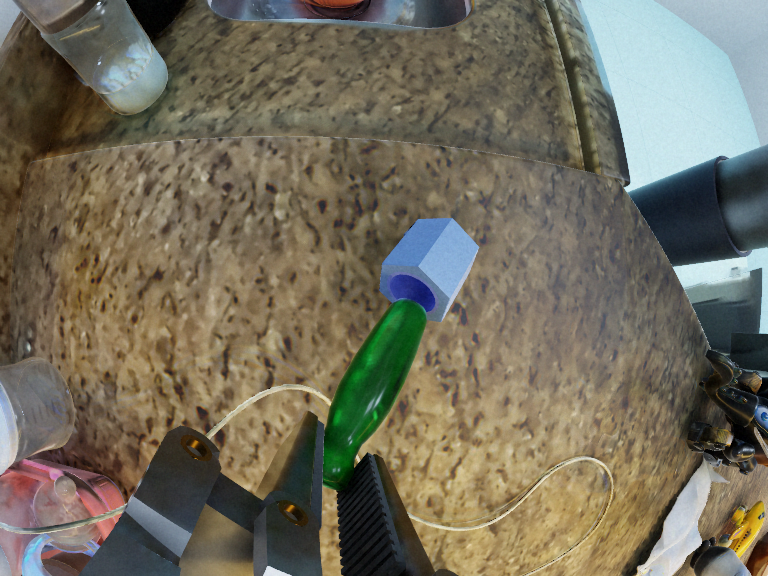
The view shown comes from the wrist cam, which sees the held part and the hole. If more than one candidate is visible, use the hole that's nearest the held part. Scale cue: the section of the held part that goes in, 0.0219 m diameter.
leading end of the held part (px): (411, 307)
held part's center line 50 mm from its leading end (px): (363, 400)
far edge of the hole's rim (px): (404, 306)
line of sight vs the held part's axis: 56 deg
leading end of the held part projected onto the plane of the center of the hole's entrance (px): (417, 298)
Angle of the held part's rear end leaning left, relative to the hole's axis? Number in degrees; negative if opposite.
-5
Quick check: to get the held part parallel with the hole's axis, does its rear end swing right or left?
left
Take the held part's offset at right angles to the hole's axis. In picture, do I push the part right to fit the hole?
No
